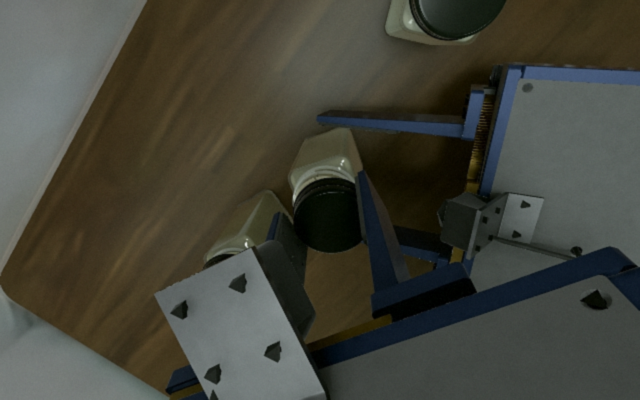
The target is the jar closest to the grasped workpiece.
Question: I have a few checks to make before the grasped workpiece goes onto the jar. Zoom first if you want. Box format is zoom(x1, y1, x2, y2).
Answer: zoom(260, 150, 400, 290)
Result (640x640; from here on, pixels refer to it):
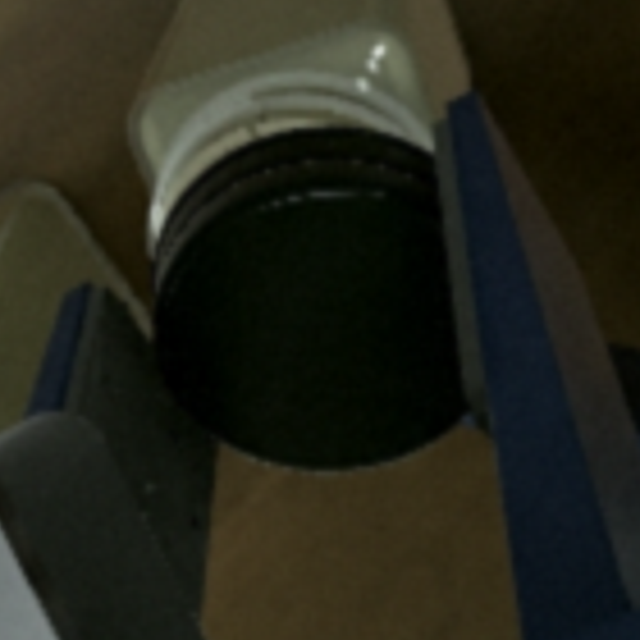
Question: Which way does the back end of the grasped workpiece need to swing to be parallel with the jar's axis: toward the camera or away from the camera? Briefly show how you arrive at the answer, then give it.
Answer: If it were straight, the grasped workpiece would be seen about 26° from end-on
It's seen about 33° from end-on
Its back end leans 33 - 26 = 7° away from the camera, so its leading end points toward the camera
Answer: Toward
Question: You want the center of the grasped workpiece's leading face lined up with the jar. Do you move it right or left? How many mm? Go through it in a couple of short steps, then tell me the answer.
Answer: Leading end at (327, 277), jar at (297, 256)
Gap along the axis ≈ 5.2 mm
Pushed straight on, it lands at (329, 259)
Its miss has a component of 31.5 px right
Scale that way ≈ 8.25 px/mm
Offset = 31.5 / 8.25 = 3.8 mm
Answer: 3.8 mm left
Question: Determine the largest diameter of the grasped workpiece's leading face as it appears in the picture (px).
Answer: 350
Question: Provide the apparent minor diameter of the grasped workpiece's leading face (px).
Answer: 291
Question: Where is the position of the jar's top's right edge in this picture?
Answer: (445, 275)
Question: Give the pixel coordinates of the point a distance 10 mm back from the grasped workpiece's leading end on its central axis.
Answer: (329, 326)
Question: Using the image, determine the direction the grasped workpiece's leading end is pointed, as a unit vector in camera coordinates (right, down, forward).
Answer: [0.00, -0.52, 0.85]
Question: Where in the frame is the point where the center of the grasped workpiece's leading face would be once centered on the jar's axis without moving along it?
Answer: (295, 274)
